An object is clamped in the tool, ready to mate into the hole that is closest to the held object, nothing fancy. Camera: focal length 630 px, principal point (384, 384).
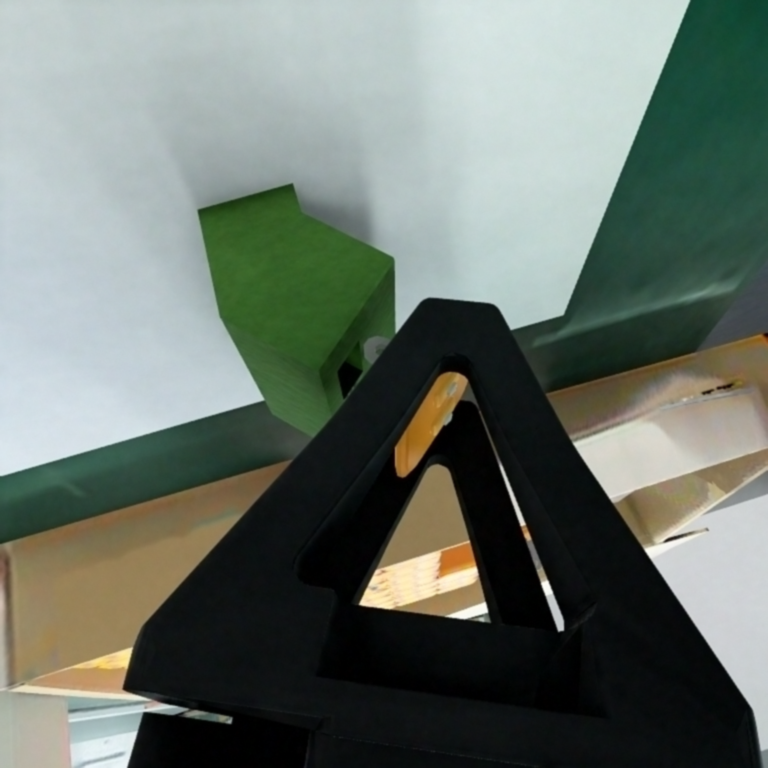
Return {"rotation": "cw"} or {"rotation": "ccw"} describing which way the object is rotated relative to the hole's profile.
{"rotation": "cw"}
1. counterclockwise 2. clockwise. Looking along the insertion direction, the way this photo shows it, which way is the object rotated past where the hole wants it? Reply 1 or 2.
2
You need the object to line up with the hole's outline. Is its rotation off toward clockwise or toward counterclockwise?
It's off toward clockwise.
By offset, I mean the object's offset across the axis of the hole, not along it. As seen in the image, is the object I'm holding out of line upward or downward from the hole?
upward
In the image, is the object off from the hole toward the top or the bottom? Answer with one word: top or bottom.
top
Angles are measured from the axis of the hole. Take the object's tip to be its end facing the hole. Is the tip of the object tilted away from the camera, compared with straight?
Yes
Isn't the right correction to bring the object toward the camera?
No
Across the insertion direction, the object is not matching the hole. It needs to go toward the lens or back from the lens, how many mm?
Back from the lens, 10 mm.
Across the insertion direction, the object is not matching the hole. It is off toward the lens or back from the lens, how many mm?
Toward the lens, 10 mm.
